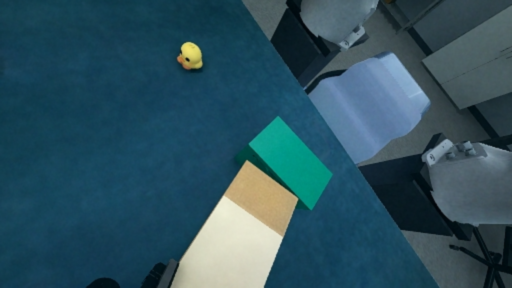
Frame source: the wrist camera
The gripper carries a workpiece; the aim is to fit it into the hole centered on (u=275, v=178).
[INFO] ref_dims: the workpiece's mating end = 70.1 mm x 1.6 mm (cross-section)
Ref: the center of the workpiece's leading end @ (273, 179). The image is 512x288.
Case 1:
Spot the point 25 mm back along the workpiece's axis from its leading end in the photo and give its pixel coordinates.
(261, 200)

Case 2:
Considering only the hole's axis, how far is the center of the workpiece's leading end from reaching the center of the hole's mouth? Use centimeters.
0.77 cm

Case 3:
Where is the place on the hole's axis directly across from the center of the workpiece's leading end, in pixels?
(271, 183)

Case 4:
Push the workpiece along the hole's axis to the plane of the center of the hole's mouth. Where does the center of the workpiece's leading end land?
(277, 174)

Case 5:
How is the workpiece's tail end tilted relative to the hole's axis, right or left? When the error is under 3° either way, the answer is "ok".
Right

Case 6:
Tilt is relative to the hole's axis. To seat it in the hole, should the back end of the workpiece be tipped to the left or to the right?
left

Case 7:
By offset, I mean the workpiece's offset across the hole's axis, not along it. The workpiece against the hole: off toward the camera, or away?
toward the camera

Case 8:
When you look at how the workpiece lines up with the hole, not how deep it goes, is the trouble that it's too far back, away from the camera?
No
